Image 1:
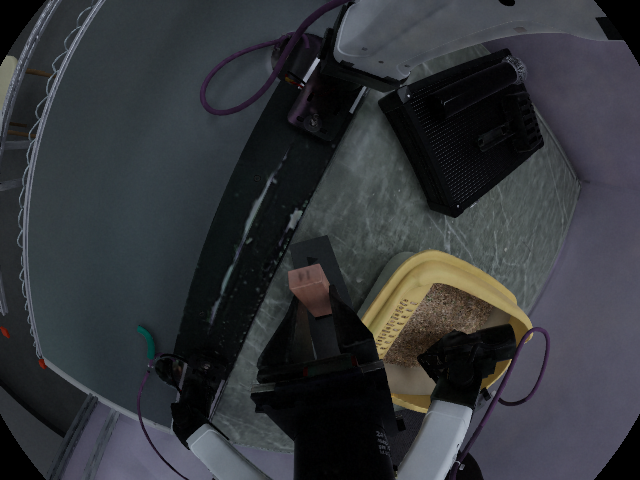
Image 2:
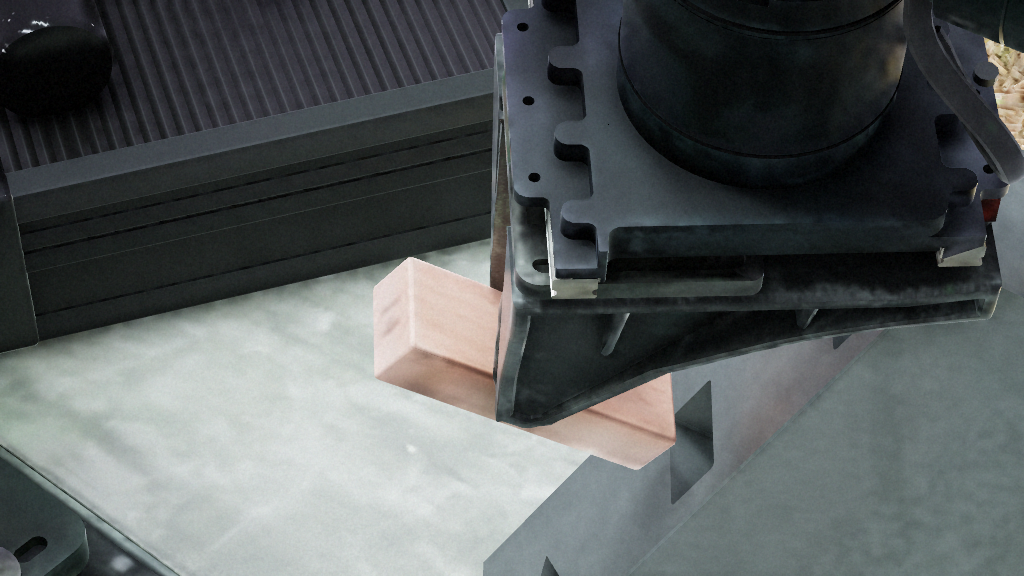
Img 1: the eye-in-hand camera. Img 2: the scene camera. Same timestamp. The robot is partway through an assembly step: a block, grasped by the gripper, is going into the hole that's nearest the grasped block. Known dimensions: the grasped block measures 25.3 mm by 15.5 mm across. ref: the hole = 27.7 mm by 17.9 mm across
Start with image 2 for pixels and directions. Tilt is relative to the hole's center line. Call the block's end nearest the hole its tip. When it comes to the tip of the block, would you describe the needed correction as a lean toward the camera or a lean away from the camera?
Toward
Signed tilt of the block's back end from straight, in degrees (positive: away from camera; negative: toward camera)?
-8°
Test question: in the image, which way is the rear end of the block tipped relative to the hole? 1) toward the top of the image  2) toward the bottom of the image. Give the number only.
2
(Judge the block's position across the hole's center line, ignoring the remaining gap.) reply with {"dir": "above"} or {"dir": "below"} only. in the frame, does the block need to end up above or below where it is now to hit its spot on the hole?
{"dir": "below"}
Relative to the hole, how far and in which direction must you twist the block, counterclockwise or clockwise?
Twist it 6° counterclockwise.
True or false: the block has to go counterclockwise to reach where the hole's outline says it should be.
True.
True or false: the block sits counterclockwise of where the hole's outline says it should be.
False.
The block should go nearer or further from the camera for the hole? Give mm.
Further, 2 mm.
